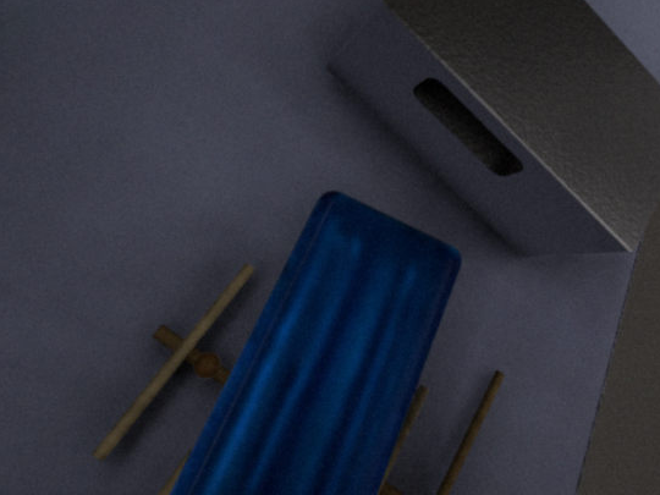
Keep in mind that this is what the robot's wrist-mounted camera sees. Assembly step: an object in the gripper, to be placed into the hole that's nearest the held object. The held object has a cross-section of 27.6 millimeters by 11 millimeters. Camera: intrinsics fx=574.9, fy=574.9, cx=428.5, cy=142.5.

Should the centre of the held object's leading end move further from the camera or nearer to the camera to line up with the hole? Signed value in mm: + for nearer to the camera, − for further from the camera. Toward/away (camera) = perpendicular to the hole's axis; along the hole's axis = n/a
-8.8
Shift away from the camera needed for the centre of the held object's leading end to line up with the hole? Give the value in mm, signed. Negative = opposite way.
8.8
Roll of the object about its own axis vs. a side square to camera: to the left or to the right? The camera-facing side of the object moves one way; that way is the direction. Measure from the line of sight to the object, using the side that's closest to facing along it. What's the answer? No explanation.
Right
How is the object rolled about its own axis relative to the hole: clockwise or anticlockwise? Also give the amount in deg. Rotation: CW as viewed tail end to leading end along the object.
Anticlockwise, 10.7°
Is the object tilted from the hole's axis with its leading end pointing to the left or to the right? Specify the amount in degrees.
Left, 13.6°
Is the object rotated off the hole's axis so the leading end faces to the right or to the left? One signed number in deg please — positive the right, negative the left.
-13.6
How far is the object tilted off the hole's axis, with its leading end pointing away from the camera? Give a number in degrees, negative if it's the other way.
-1.8
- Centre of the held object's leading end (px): [392, 222]
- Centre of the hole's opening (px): [467, 129]
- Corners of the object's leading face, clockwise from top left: [328, 182], [468, 249], [449, 257], [321, 196]
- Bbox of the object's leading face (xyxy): [321, 182, 468, 257]
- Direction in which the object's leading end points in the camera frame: [0.36, -0.84, 0.41]
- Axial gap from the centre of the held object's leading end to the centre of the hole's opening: 29.5 mm
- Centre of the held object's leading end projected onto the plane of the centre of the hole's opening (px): [478, 110]
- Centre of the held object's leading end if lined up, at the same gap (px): [386, 235]
